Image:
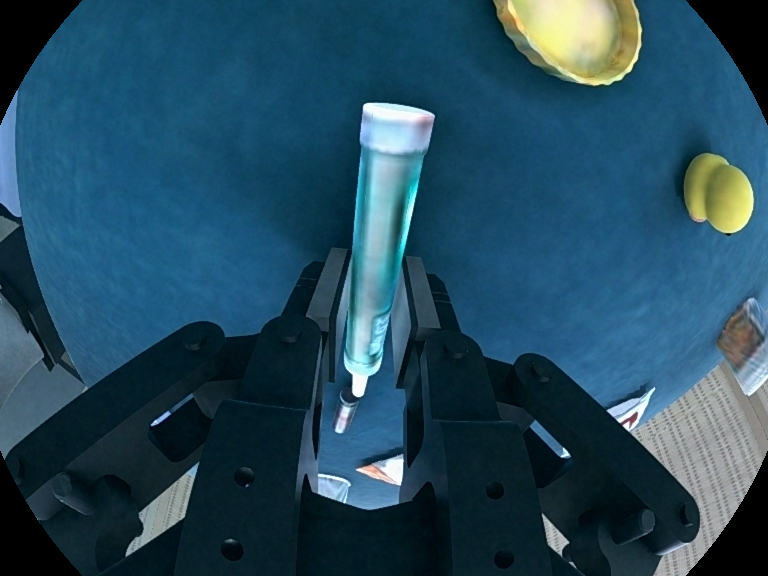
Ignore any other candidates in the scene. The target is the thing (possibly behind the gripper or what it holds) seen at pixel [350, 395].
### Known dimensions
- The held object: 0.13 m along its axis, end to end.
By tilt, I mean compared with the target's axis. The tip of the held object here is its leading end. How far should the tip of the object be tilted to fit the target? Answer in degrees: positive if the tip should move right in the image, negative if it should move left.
-5°

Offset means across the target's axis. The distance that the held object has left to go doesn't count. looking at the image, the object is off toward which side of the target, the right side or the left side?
the right side

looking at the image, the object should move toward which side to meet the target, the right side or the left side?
the left side

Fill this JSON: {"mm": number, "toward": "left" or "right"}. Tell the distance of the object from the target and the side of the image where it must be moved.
{"mm": 3, "toward": "left"}

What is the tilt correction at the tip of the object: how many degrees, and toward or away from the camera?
6° toward the camera
